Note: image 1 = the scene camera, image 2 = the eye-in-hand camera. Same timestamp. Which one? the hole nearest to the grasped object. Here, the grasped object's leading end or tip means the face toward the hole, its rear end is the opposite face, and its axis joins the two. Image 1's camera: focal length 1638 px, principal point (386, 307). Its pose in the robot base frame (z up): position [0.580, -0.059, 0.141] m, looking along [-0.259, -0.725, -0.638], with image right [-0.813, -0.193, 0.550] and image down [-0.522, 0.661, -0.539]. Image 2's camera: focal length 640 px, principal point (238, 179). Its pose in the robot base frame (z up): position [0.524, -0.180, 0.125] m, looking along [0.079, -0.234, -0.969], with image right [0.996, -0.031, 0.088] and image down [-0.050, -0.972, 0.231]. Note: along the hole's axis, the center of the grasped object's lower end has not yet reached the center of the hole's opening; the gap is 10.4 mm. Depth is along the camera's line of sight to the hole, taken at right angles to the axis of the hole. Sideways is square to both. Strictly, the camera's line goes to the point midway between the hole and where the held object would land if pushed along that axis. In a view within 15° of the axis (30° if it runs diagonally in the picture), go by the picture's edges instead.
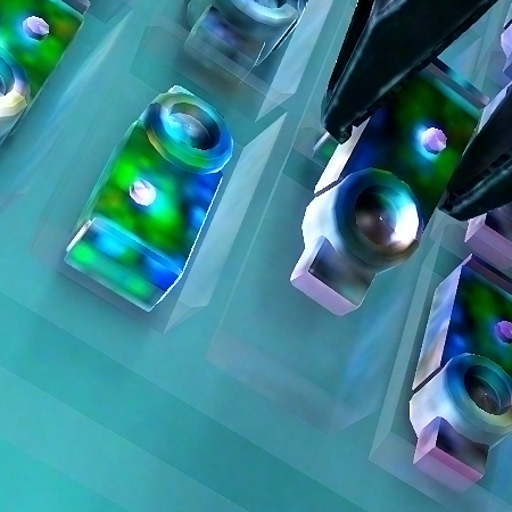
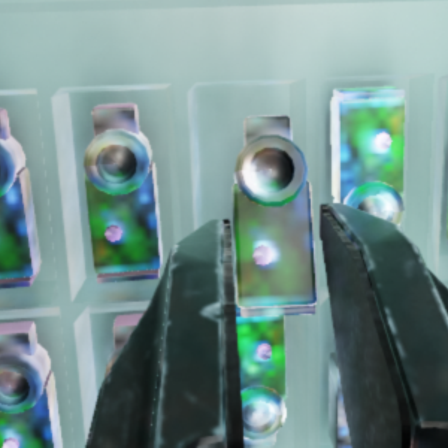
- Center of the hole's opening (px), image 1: (336, 261)
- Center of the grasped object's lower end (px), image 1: (368, 193)
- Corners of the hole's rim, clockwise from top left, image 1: (302, 120), (433, 207), (373, 421), (220, 326)
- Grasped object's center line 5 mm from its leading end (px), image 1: (388, 181)
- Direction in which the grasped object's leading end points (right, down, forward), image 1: [-0.48, 0.22, 0.85]
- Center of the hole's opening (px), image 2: (249, 189)
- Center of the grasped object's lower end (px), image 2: (270, 215)
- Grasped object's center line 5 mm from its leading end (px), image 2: (272, 212)
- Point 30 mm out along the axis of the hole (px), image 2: (272, 242)
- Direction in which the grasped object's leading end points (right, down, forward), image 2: [-0.01, 0.15, 0.99]
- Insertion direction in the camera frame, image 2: [-0.09, -0.23, 0.97]
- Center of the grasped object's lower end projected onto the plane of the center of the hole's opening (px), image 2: (262, 199)
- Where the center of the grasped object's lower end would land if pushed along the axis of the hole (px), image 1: (323, 241)
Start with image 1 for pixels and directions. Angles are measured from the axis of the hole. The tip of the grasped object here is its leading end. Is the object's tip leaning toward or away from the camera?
It's leaning away from the camera.
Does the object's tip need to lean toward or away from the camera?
It needs to lean toward the camera.
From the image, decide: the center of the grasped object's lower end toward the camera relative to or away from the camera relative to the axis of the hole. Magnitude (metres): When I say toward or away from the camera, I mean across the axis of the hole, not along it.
Away, 0.001 m
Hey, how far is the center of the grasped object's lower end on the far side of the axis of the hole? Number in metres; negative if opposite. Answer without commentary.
0.001
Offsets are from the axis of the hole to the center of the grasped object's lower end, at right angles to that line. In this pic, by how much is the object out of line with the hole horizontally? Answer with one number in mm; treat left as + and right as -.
+3 mm
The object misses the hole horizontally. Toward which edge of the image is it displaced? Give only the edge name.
left
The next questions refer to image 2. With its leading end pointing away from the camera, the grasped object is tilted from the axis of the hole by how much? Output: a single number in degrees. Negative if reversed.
22
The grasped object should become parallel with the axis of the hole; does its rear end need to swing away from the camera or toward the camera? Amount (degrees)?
Away, 22 degrees
